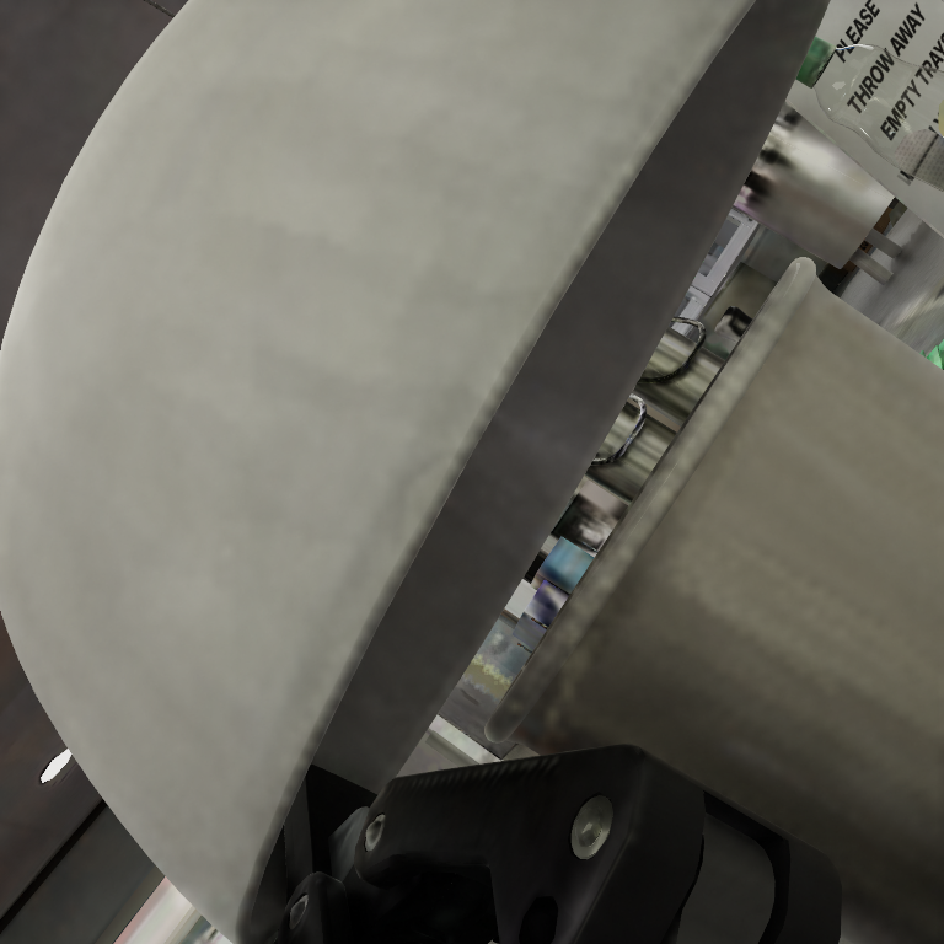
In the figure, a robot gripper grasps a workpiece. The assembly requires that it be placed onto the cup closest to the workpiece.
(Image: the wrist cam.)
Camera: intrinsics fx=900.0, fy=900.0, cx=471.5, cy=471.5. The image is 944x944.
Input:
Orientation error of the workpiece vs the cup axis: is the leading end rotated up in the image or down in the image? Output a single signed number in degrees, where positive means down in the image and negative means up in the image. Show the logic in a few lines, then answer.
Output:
Leading end at (566, 457)
50 mm back along its center line: (320, 316)
If it were straight, that would be at (329, 303)
The difference has a component of 15.3 px down in the image
At about 5.67 px/mm, that's 15.3 / 5.67 = 2.7 mm
Its tail end leans asin(2.7 / 50) = 3° that way, so its leading end points up in the image
Final answer: -3

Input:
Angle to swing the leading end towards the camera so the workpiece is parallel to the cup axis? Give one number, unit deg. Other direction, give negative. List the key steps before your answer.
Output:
Leading end at (566, 457)
50 mm back along its center line: (320, 316)
If it were straight, that would be at (329, 303)
The difference has a component of 0.7 px closer to the camera
At about 2.21 px/mm, that's 0.7 / 2.21 = 0.3 mm
Its tail end leans asin(0.3 / 50) = 0° that way
Final answer: 0

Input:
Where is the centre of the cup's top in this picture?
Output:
(635, 498)

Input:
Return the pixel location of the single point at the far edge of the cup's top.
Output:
(633, 498)

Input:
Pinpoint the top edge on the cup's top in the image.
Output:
(790, 263)

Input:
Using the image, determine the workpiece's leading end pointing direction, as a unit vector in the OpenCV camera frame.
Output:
[0.85, 0.50, -0.16]

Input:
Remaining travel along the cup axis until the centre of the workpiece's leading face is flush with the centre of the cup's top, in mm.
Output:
13.2 mm

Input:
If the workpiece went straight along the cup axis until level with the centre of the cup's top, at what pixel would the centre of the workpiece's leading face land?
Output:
(633, 500)
